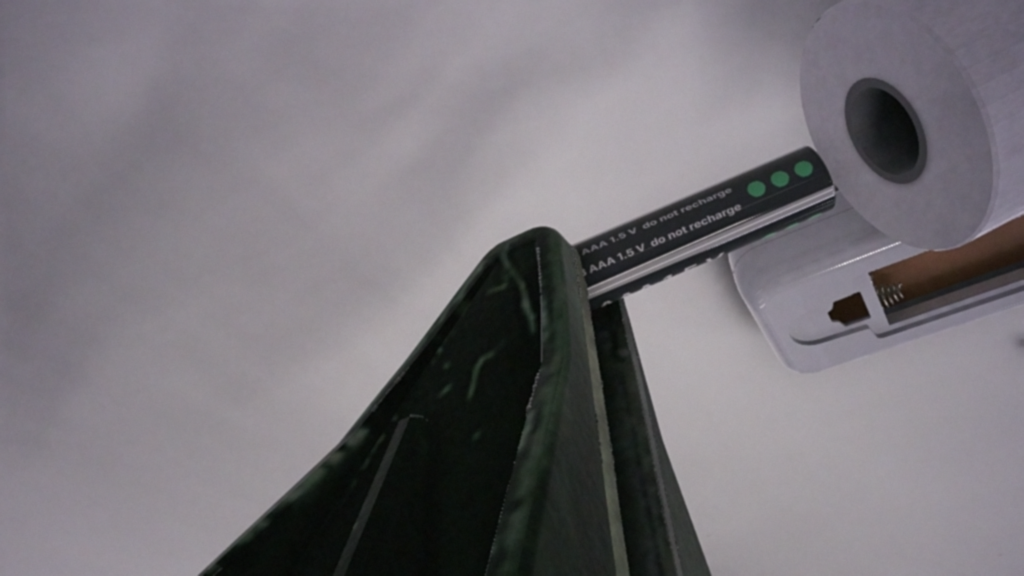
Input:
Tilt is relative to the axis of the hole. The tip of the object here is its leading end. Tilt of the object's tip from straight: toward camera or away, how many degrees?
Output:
Toward, 10°
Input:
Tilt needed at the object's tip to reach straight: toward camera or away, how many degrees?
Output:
Away, 10°
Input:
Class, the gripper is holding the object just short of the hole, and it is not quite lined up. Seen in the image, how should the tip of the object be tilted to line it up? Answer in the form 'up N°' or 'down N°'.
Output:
up 4°
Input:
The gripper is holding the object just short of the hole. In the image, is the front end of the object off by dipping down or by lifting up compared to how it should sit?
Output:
down
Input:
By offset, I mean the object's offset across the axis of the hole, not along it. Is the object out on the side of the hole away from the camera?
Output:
No
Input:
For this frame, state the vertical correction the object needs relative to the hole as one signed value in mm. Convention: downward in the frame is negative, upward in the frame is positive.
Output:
+1.6 mm
